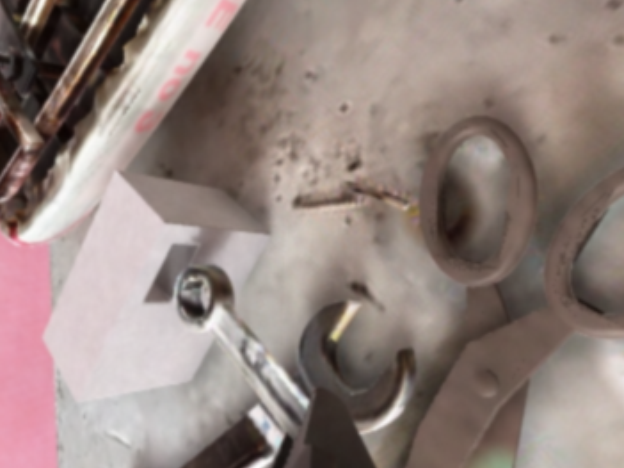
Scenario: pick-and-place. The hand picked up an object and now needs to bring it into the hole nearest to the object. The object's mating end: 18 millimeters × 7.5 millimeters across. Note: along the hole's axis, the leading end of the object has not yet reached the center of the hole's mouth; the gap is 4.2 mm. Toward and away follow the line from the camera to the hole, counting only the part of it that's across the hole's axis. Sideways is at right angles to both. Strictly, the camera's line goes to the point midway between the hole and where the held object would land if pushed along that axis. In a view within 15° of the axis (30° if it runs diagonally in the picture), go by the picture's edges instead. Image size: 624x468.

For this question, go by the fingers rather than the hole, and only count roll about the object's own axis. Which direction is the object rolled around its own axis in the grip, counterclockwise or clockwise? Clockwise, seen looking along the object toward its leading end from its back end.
Counterclockwise
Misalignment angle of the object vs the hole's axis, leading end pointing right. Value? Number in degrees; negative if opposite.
+1
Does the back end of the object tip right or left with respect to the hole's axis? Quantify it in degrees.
1° left
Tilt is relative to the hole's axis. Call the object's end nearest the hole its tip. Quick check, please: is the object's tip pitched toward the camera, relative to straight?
Yes
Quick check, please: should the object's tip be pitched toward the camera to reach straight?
No
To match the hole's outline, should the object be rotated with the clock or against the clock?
with
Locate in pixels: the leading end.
(187, 277)
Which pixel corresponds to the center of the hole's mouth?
(171, 273)
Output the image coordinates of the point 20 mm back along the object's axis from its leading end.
(225, 323)
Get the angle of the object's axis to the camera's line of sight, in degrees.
54
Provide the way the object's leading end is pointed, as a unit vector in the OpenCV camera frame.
[-0.61, -0.54, 0.58]
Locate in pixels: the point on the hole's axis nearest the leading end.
(178, 282)
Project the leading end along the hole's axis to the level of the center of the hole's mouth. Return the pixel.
(179, 268)
